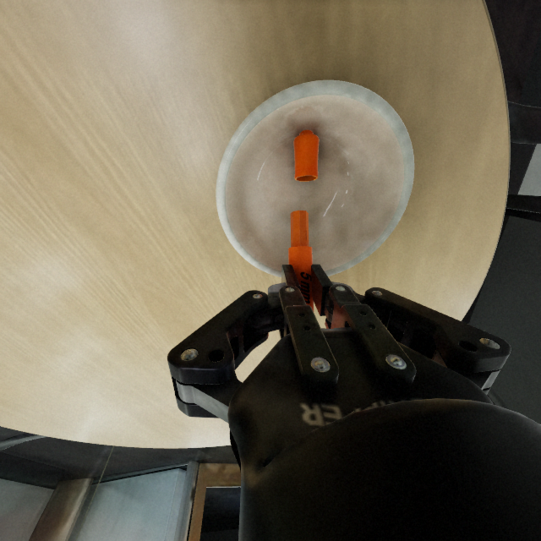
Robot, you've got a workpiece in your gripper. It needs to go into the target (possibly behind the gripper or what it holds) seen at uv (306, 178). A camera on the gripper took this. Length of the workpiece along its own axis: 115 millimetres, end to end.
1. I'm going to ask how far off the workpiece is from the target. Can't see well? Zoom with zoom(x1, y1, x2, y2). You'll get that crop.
zoom(220, 150, 350, 280)
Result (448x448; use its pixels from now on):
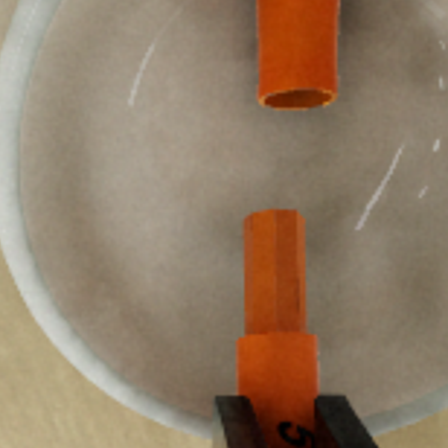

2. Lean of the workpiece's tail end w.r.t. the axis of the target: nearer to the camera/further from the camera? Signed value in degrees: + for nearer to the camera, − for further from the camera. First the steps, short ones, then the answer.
If it were straight, the workpiece would be seen about 83° from end-on
It's seen about 72° from end-on
Its tail end leans 83 - 72 = 11° nearer to the camera, so its leading end points further from the camera
Answer: 11
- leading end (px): (273, 218)
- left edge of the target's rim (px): (263, 101)
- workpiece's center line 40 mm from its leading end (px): (277, 397)
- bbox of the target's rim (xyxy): [263, 89, 331, 108]
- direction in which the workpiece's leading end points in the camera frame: [-0.01, -1.00, 0.07]
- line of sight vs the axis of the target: 75°
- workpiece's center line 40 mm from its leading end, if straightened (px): (273, 397)
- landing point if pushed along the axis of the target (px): (273, 98)
